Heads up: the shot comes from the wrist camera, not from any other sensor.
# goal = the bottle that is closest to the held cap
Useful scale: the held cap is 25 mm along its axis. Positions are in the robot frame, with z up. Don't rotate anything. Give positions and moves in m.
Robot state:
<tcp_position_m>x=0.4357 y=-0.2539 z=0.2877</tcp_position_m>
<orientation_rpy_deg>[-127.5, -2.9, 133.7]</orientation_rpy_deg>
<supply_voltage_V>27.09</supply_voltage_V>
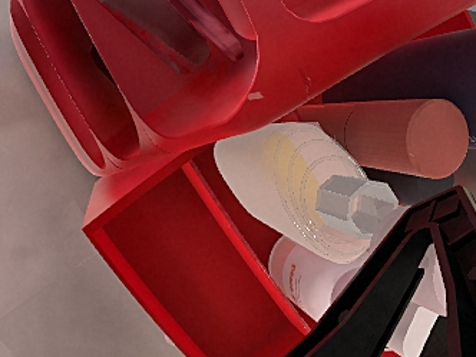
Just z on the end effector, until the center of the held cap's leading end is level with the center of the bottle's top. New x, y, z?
x=0.4357 y=-0.2539 z=0.2688
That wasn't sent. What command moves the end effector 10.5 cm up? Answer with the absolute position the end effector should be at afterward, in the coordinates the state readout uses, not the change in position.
x=0.4357 y=-0.2539 z=0.3927
